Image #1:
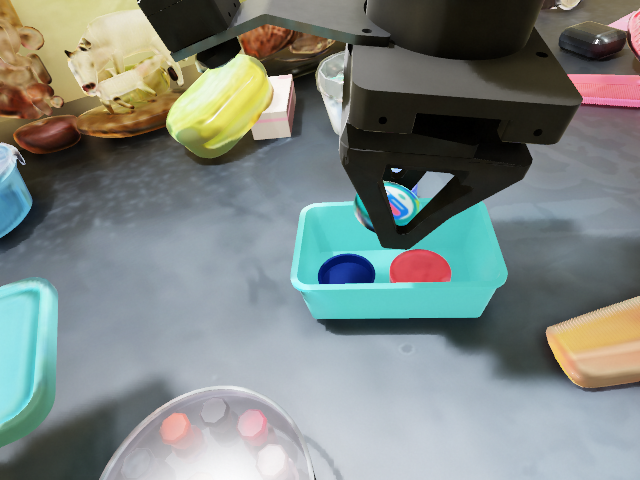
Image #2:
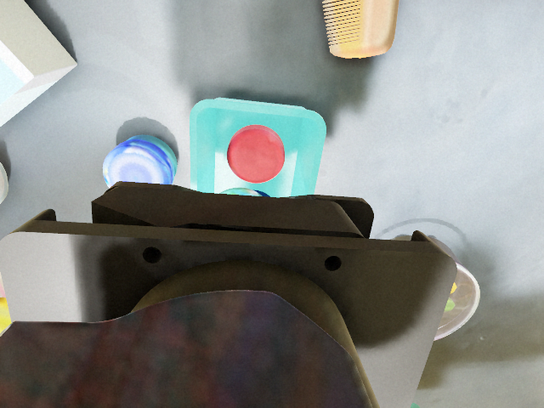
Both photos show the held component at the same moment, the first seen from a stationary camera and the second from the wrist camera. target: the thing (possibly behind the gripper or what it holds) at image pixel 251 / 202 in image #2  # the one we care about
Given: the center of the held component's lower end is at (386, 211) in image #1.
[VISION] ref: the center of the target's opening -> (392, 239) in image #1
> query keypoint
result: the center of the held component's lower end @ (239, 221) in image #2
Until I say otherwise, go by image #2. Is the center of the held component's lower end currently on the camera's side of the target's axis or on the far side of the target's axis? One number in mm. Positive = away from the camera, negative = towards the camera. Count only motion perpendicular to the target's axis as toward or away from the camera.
3.1
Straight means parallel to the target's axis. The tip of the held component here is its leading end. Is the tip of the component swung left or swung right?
It's swung left.
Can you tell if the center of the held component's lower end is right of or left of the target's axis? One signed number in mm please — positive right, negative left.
-5.3
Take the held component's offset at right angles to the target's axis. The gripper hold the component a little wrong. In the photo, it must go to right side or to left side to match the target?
Right side
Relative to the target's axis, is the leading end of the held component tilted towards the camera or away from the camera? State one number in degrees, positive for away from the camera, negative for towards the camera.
15.7
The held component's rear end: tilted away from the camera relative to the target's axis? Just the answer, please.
no
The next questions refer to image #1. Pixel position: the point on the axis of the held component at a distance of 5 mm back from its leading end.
(389, 204)
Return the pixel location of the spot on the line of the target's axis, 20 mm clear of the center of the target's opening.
(392, 212)
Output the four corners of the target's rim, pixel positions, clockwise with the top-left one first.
(306, 207), (477, 199), (503, 280), (295, 285)
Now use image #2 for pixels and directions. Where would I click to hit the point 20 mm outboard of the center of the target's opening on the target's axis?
(249, 221)
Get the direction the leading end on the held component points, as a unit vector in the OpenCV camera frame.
[-0.09, -0.27, 0.96]
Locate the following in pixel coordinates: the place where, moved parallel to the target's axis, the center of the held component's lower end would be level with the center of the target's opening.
(241, 205)
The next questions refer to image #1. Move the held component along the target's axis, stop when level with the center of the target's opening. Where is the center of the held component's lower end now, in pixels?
(386, 232)
